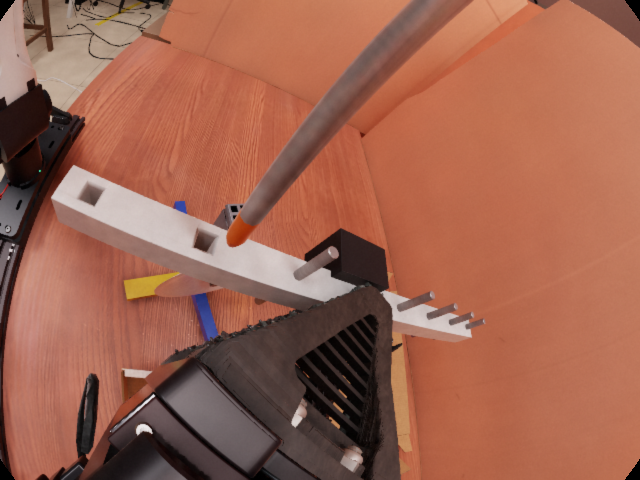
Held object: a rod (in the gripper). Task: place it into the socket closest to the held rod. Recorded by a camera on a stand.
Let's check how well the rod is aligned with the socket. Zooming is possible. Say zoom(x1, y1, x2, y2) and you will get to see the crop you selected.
zoom(160, 150, 320, 310)
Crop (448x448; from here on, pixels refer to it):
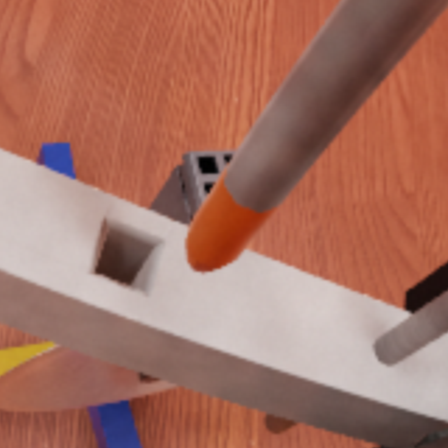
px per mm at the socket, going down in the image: 8.1
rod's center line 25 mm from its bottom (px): (314, 102)
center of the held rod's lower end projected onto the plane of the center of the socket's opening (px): (162, 310)
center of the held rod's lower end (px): (199, 261)
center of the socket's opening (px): (127, 256)
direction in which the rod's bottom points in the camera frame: [-0.57, 0.45, 0.69]
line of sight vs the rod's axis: 32.8°
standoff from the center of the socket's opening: 12.6 mm
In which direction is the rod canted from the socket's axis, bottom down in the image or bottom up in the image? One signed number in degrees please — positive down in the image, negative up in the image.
+1.4
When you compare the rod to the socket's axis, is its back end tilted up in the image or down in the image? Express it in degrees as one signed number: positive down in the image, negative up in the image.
-1.4
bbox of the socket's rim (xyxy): [92, 222, 159, 290]
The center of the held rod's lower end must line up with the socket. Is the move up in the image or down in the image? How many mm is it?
up, 4.9 mm
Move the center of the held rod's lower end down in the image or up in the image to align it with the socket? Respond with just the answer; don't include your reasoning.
up
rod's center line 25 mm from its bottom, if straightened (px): (320, 111)
